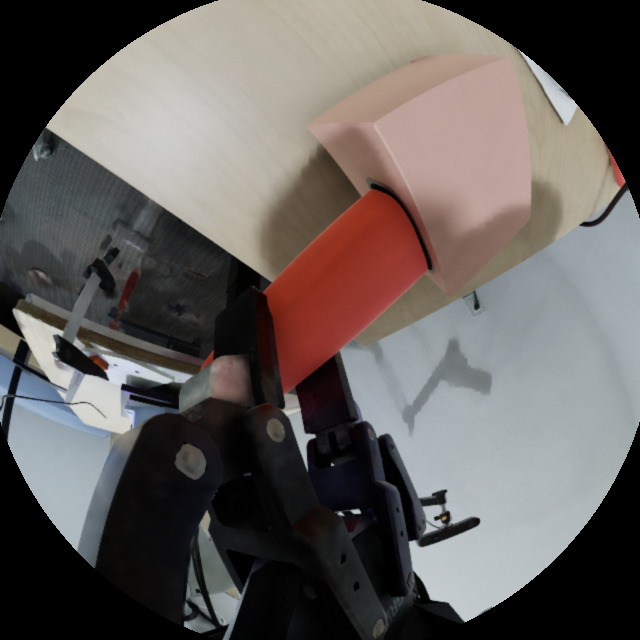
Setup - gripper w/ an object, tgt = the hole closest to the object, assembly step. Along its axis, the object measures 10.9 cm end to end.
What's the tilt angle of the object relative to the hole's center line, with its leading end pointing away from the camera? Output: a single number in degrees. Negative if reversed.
5
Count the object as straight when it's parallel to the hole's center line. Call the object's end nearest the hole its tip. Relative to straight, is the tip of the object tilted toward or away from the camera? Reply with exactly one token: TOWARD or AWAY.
AWAY
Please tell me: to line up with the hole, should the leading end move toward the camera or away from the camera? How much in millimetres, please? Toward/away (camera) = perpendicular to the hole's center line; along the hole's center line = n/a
Away, 2.2 mm
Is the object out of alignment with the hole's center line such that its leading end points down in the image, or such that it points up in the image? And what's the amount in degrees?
Up, 2 degrees
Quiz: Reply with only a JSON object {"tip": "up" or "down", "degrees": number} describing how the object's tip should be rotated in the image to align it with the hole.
{"tip": "down", "degrees": 2}
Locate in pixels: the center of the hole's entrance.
(404, 230)
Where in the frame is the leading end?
(402, 233)
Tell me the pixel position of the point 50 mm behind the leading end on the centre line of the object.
(302, 326)
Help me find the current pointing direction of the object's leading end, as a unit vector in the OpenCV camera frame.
[0.72, -0.67, -0.19]
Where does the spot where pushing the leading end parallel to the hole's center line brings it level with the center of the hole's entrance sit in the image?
(406, 230)
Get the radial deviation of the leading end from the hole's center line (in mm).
2.2 mm
